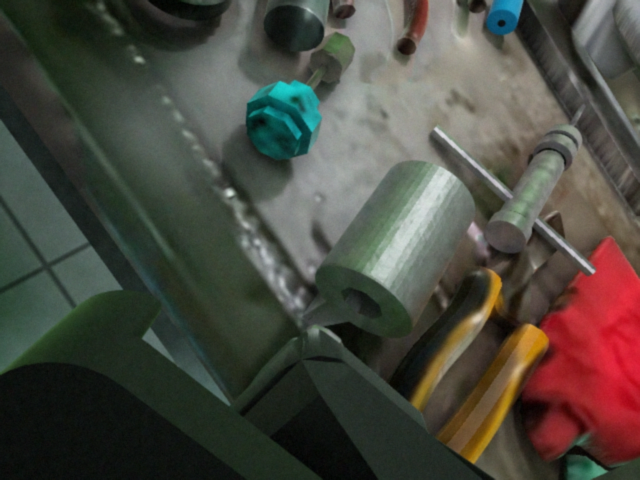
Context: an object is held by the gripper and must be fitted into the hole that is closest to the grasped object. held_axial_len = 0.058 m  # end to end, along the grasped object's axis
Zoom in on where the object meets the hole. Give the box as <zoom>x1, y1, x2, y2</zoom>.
<zoom>300, 240, 420, 360</zoom>
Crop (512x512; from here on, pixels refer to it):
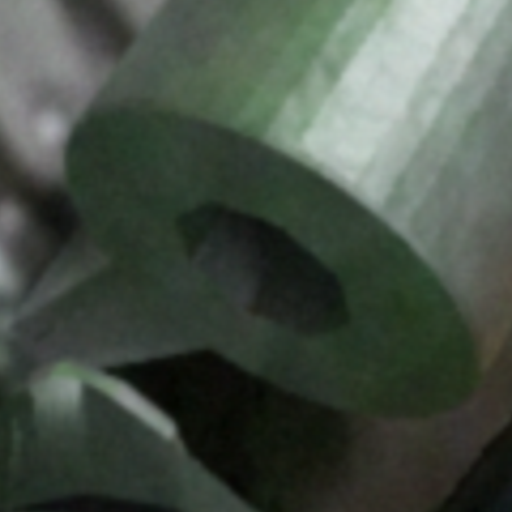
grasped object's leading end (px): (116, 410)
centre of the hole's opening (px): (262, 270)
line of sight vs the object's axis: 70°
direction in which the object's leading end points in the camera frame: [0.52, -0.71, 0.47]
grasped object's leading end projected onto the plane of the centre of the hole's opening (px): (239, 222)
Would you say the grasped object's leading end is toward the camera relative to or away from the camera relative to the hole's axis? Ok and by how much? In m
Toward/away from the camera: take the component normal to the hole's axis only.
toward, 0.004 m
